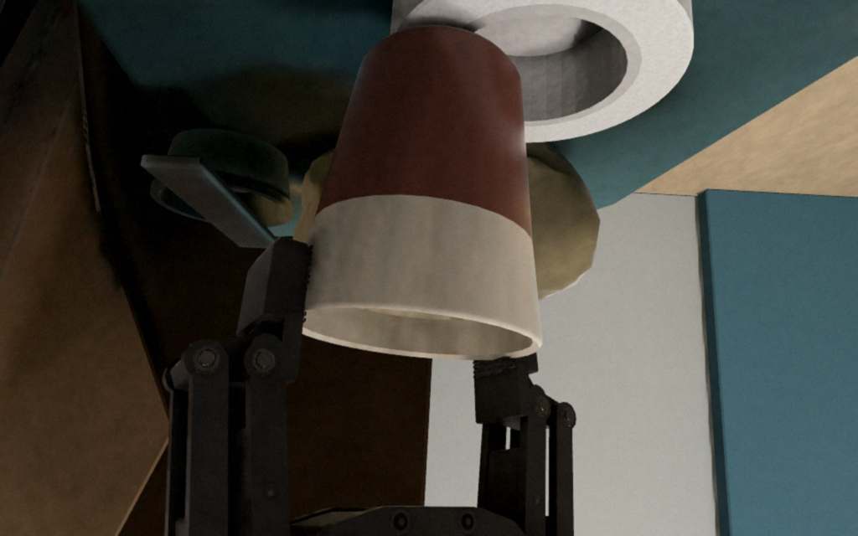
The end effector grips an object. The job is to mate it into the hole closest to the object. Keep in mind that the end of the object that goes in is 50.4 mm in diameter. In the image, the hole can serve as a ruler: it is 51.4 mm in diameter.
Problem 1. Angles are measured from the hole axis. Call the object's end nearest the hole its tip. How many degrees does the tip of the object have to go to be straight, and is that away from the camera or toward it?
4°, toward the camera

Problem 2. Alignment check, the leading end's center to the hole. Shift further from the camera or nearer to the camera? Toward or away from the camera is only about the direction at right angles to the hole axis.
further

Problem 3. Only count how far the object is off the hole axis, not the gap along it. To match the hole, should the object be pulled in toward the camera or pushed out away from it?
Pushed out

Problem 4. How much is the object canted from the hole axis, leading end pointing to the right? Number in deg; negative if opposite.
+2

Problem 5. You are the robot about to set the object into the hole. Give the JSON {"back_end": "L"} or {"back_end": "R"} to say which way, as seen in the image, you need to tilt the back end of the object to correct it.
{"back_end": "R"}
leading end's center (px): [440, 78]
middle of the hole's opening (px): [532, 76]
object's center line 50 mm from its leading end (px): [422, 242]
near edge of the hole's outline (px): [543, 14]
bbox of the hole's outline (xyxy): [444, 14, 626, 121]
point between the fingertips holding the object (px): [404, 283]
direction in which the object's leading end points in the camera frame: [0.10, -0.95, 0.30]
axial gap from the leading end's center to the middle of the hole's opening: 3.5 mm
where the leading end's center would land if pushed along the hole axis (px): [441, 68]
